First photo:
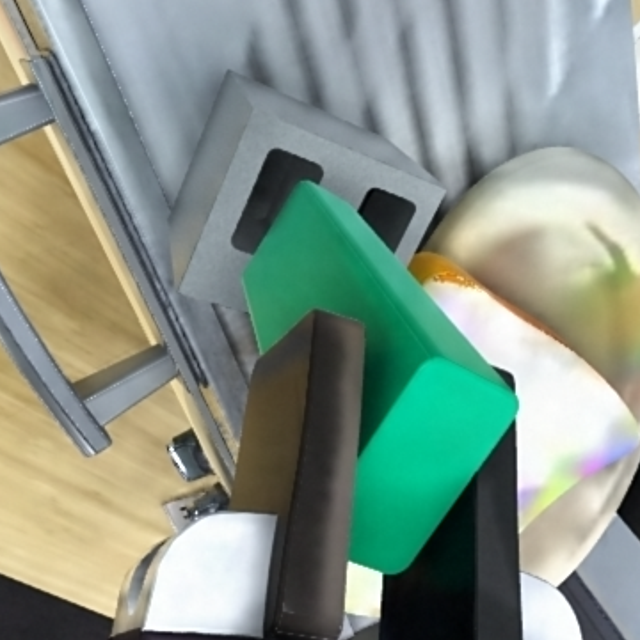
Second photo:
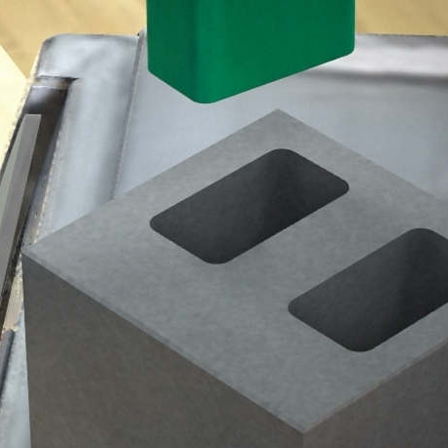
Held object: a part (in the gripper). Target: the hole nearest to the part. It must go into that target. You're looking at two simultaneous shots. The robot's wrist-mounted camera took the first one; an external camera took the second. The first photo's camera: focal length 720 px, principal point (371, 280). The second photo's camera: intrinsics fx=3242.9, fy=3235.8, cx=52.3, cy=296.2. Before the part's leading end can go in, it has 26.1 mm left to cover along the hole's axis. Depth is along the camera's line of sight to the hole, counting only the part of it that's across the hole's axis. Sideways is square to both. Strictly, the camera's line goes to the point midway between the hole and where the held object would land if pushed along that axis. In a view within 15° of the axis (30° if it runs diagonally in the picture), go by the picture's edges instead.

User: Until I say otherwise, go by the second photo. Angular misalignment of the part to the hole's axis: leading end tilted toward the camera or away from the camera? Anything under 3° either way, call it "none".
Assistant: toward
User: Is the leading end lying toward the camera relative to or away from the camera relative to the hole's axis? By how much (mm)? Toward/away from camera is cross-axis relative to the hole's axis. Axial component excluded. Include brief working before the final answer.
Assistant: The second photo: leading end at (251, 59), hole at (250, 205)
The first photo: leading end at (297, 244), hole at (277, 207)
Let g be the gap along the axis, d the offset away from the second photo's camera, and s the offset to the right in the second photo
s ≈ 0.2 mm
In the second photo it looks 21.1 mm out along the axis: 0.81 g + 0.58 d = 21.1
In the first photo it looks 9.7 mm out along the axis: 0.37 g - 0.93 d + 0.05 s = 9.7
Solving: g = 26.1 mm, d = 0.0 mm
=> 0.0 mm
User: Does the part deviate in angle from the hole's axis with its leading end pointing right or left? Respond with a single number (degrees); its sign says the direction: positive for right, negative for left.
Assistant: 0
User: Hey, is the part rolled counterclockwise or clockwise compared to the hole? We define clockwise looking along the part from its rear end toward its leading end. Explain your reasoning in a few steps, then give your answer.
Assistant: Across its leading end, its midline runs from (170, 88) to (330, 32)
Matched to the hole, that would run from (179, 93) to (320, 27)
So it's rolled about 8° clockwise
=> clockwise
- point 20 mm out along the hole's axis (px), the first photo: (291, 235)
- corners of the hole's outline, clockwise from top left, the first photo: (271, 144), (327, 167), (282, 264), (227, 246)
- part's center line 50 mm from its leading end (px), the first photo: (343, 334)
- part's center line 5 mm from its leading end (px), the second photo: (251, 29)
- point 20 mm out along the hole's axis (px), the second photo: (250, 94)
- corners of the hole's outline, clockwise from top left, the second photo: (141, 223), (282, 144), (356, 187), (216, 268)
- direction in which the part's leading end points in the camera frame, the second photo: [0.03, 0.85, 0.53]
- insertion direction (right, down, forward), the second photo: [0.03, 0.80, 0.60]
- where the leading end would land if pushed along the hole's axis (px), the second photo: (251, 205)
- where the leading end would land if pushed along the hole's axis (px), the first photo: (277, 207)
